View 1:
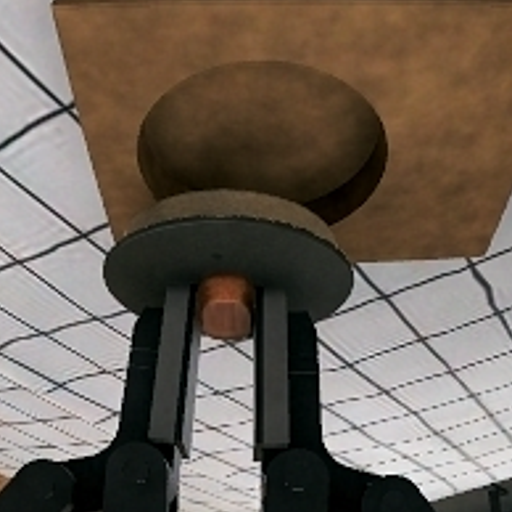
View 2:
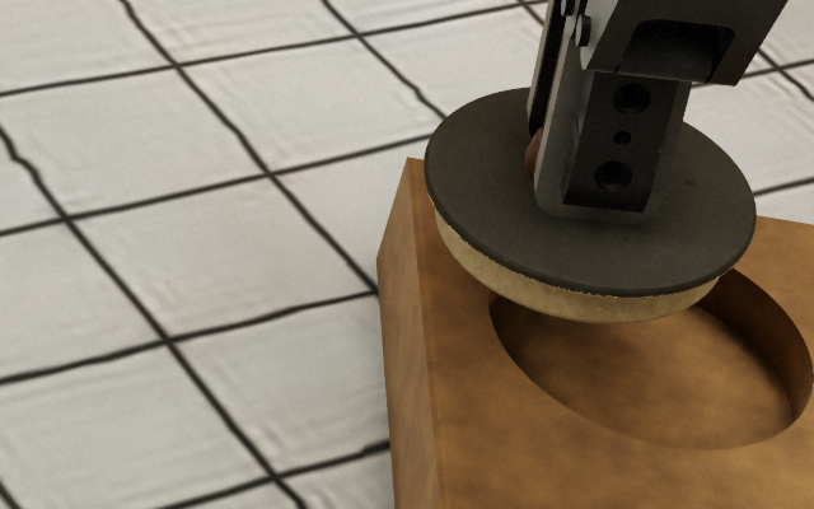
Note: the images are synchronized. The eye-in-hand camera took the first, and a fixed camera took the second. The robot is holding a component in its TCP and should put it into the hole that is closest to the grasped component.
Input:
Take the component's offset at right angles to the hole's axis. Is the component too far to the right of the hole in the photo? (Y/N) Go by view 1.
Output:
N
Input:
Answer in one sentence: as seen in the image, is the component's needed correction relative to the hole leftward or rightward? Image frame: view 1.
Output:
Its needed correction is rightward.
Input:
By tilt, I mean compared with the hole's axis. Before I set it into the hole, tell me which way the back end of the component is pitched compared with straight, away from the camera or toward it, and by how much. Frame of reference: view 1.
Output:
Away from the camera by 5°
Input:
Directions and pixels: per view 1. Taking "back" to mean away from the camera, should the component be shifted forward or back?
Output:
forward
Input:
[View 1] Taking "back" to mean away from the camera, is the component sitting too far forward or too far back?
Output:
too far back
